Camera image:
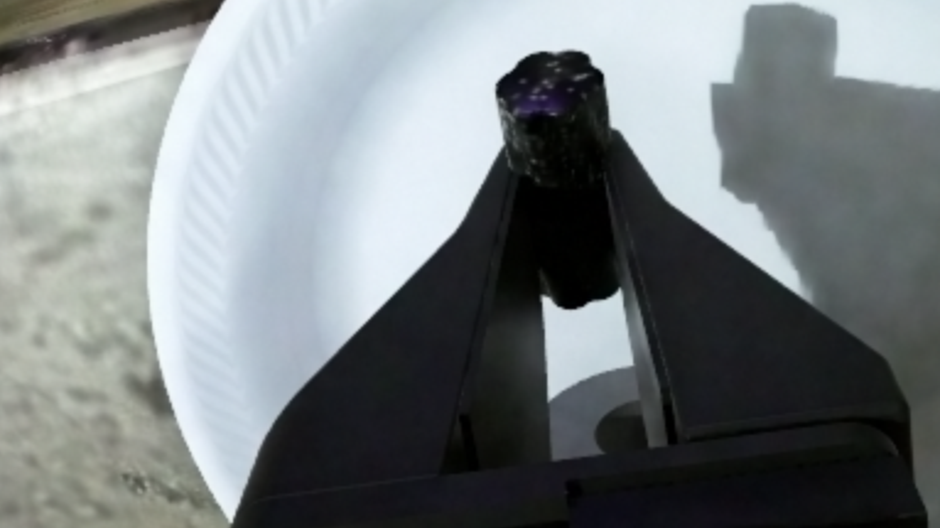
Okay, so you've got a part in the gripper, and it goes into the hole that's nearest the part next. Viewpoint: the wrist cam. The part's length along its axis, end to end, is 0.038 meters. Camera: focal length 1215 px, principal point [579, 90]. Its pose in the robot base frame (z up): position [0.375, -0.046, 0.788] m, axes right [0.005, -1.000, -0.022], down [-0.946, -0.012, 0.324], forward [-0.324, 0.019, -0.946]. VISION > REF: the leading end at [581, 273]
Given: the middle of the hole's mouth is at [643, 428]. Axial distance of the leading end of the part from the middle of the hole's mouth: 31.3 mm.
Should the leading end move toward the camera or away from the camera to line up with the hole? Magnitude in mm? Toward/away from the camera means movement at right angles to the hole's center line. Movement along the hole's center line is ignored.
Away, 2.5 mm

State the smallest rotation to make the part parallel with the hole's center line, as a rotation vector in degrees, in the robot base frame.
[-3, 18, 1]

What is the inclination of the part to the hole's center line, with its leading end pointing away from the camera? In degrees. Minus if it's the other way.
18

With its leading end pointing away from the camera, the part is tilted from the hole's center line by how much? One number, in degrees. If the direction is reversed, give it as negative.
18

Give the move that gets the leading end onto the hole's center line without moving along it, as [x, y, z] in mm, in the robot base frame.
[0.9, -6.1, -3.0]

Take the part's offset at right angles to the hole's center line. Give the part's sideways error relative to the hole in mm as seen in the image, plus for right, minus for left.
-6.4 mm

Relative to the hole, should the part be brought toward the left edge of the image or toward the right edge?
It should be brought toward the right edge.

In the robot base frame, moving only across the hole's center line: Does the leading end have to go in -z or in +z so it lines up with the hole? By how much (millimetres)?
-z, 3.0 mm

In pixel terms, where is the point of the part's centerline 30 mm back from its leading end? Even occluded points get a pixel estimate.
[556, 124]

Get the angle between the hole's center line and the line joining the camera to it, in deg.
56 deg

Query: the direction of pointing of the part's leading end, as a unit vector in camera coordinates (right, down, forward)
[0.12, 0.79, 0.60]

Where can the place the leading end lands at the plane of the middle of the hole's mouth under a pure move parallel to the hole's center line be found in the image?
[606, 442]

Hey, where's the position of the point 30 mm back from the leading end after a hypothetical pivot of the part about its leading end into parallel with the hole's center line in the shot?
[554, 93]
